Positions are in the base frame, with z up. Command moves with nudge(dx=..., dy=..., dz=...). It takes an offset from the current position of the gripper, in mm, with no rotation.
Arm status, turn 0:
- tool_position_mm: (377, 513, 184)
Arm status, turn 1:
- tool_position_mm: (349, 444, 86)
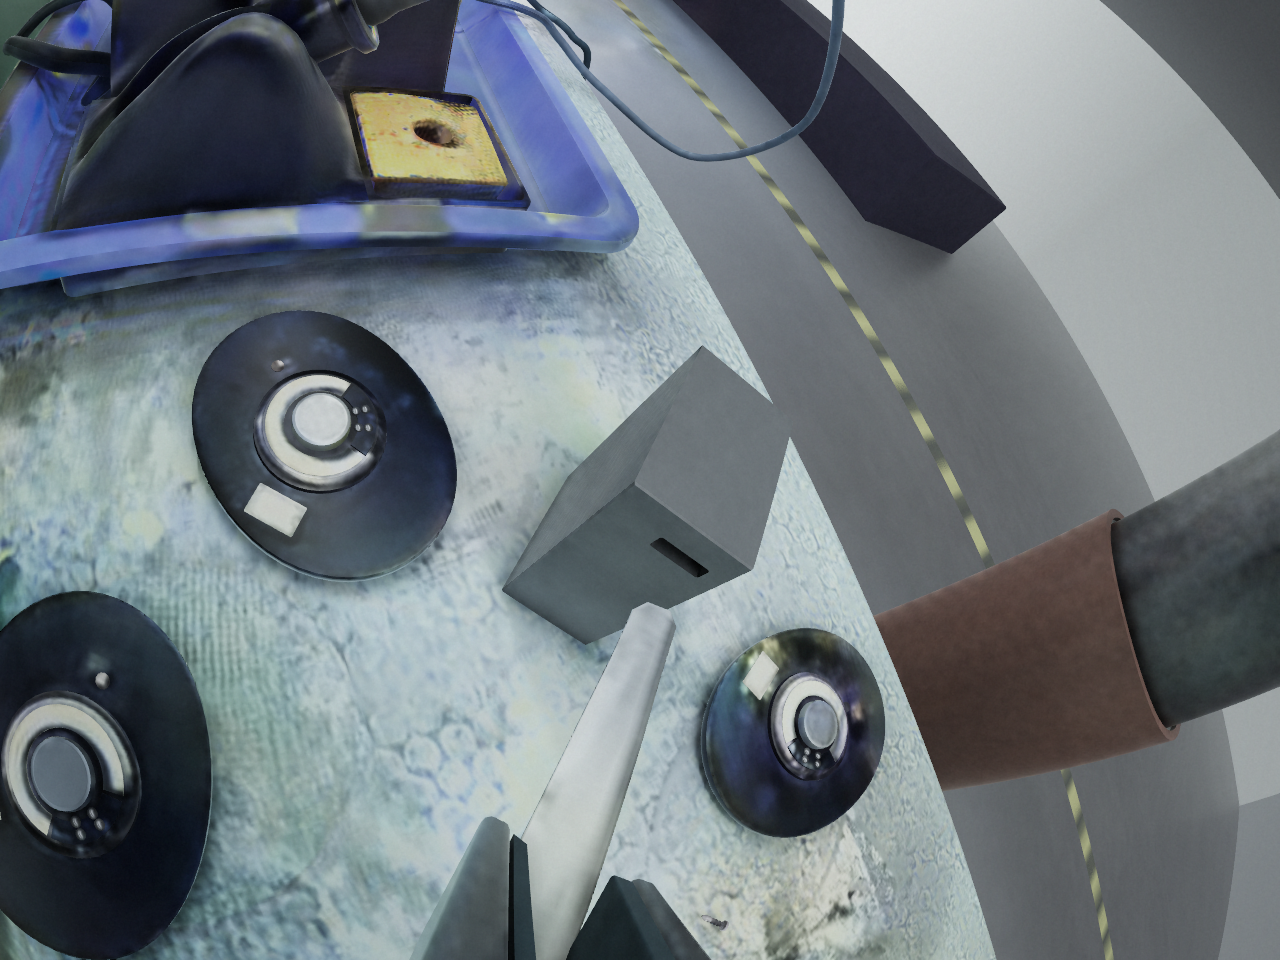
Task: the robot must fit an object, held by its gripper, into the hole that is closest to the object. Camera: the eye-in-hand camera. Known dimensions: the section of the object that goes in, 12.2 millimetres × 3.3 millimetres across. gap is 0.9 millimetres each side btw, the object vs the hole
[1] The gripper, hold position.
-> nudge(dx=0, dy=0, dz=0)

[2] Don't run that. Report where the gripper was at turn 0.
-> (377, 513, 184)
